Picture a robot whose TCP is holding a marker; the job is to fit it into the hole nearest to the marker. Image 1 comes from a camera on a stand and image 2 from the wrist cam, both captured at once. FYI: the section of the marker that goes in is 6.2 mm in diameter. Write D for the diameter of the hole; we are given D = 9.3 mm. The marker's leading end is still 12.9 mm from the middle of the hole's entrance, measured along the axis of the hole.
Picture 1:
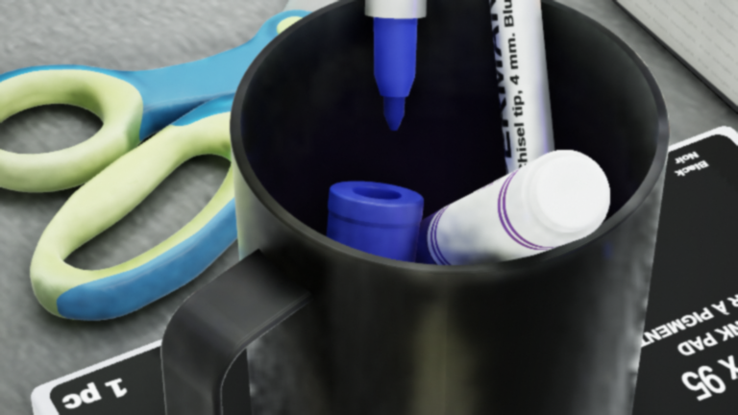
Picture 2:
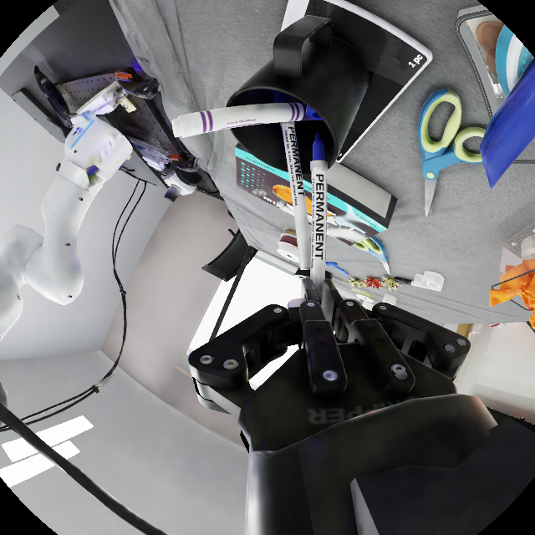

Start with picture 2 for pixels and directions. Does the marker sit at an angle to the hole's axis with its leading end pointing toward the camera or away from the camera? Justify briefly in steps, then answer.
If it were straight, the marker would be seen about 70° from end-on
It's seen about 68° from end-on
Its rear end leans 70 - 68 = 2° toward the camera, so its leading end points away from the camera
Final answer: away
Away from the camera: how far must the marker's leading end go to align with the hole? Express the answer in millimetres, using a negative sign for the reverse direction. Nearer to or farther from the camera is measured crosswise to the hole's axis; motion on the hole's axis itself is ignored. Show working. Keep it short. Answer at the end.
Picture 2: leading end at (317, 132), hole at (319, 115)
Picture 1: leading end at (393, 129), hole at (376, 192)
Let g be the gap along the axis, d the offset away from picture 2's camera, and s the offset to the right in picture 2
s ≈ -0.3 mm
In picture 2 it looks 12.7 mm out along the axis: 0.91 g + 0.41 d = 12.7
In picture 1 it looks 1.9 mm across the axis (right is positive): 0.71 d - 0.7 s = 1.9
Solving: g = 12.9 mm, d = 2.4 mm
Final answer: -2.4
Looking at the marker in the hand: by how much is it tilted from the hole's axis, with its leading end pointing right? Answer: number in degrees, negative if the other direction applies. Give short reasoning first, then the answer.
Leading end at (317, 132)
50 mm back along its center line: (319, 200)
If it were straight, that would be at (312, 199)
The difference has a component of 7.0 px right
At about 1.45 px/mm, that's 7.0 / 1.45 = 4.8 mm
Its rear end leans asin(4.8 / 50) = 6° that way, so its leading end points left
Final answer: -6
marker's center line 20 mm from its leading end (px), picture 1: (395, 30)
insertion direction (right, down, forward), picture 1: [-0.11, 0.97, 0.24]
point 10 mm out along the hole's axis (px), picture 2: (318, 127)
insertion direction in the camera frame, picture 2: [0.09, -0.97, -0.24]
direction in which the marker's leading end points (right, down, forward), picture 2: [0.00, -0.98, -0.19]
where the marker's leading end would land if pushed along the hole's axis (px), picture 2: (318, 116)
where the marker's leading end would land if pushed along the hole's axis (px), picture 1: (386, 192)
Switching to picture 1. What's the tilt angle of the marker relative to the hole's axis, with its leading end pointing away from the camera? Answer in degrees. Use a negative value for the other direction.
-3
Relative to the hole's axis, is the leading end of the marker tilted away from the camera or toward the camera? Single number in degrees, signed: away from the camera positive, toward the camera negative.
-3
